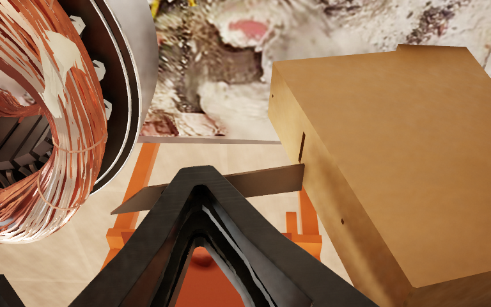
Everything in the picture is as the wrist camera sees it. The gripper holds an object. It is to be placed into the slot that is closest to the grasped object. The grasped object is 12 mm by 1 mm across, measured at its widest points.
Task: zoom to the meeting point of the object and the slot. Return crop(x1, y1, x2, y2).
crop(200, 110, 340, 250)
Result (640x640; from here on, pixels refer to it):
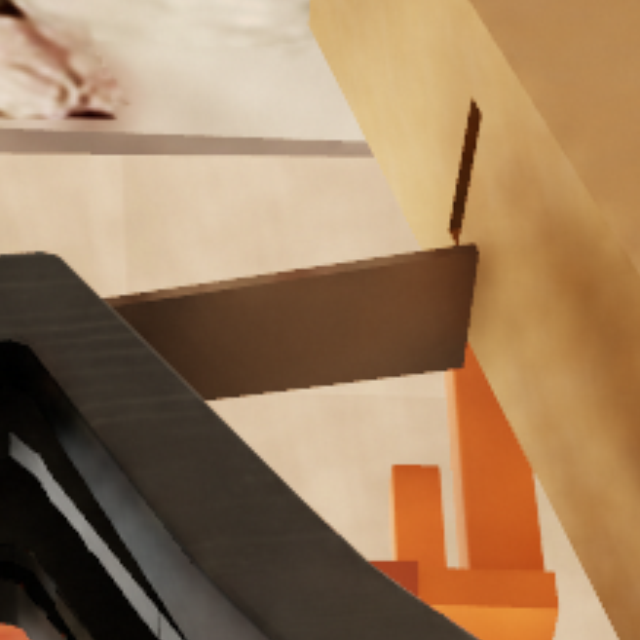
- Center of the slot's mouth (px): (464, 174)
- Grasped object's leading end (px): (469, 307)
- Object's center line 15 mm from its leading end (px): (278, 335)
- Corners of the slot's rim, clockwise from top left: (471, 96), (482, 114), (457, 248), (448, 230)
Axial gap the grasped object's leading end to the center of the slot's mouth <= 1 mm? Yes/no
Yes
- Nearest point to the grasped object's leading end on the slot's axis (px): (462, 174)
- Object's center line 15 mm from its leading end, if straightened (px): (279, 336)
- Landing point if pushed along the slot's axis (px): (471, 306)
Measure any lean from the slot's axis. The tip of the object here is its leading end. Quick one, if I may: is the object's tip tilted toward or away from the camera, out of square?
Toward
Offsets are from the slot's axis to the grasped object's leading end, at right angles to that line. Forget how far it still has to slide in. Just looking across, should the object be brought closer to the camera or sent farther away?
closer
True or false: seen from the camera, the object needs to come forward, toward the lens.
True
